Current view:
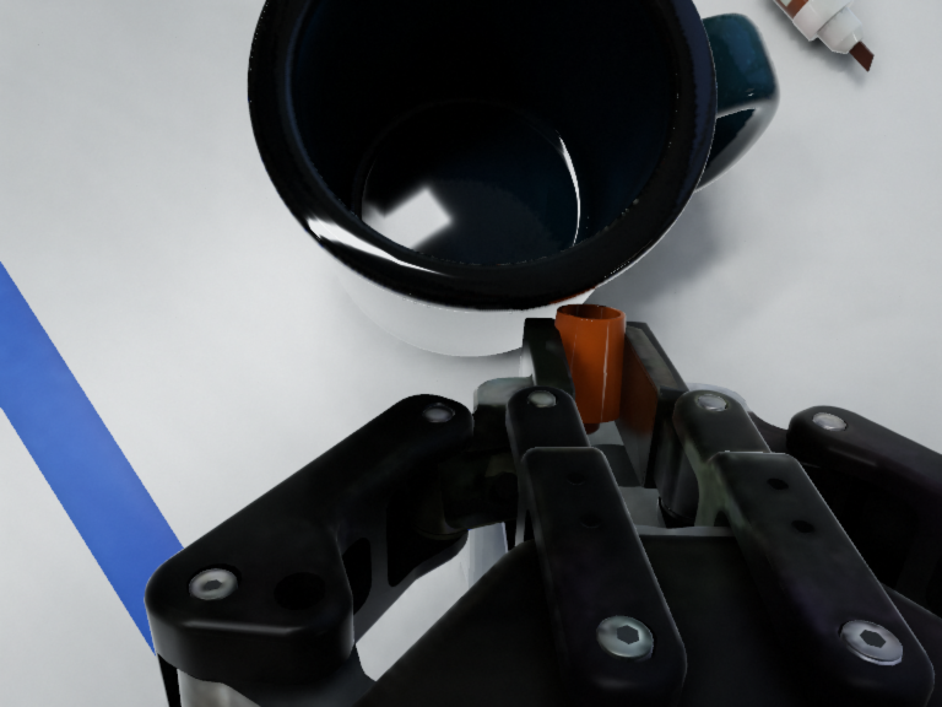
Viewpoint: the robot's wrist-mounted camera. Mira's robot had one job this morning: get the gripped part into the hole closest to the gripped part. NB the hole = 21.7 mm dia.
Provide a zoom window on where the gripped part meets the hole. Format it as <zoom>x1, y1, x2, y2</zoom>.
<zoom>400, 230, 680, 510</zoom>
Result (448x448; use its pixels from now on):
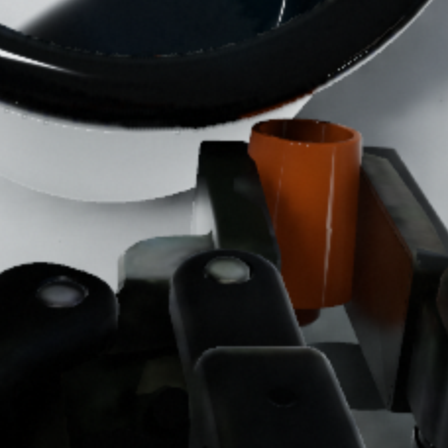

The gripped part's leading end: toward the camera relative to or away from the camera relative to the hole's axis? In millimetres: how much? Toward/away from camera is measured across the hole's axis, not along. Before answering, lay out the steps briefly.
Leading end at [287, 318], hole at [349, 374]
Gap along the axis ≈ 6.6 mm
Pushed straight in, it lands at [284, 359]
Its miss has a component of 7.3 px away from the camera
Scale that way ≈ 2.98 px/mm
Offset = 7.3 / 2.98 = 2.4 mm
So: 2.4 mm away

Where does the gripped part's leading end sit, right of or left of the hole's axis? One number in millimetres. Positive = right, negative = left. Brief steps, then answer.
Leading end at [287, 318], hole at [349, 374]
Gap along the axis ≈ 6.6 mm
Pushed straight in, it lands at [284, 359]
Its miss has a component of 65.7 px left
Scale that way ≈ 6.94 px/mm
Offset = 65.7 / 6.94 = 9.5 mm
So: -9.5

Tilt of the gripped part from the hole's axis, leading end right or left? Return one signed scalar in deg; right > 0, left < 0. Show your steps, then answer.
Leading end at [287, 318]
20 mm back along its center line: [300, 188]
If it were straight, that would be at [297, 189]
The difference has a component of 2.8 px right
At about 7.16 px/mm, that's 2.8 / 7.16 = 0.4 mm
Its rear end leans asin(0.4 / 20) = 1° that way, so its leading end points left
So: -1

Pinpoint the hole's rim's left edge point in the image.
[273, 365]

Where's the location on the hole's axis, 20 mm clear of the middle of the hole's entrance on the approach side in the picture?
[361, 245]

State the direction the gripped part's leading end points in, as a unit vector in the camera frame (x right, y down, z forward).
[-0.05, 0.95, 0.30]
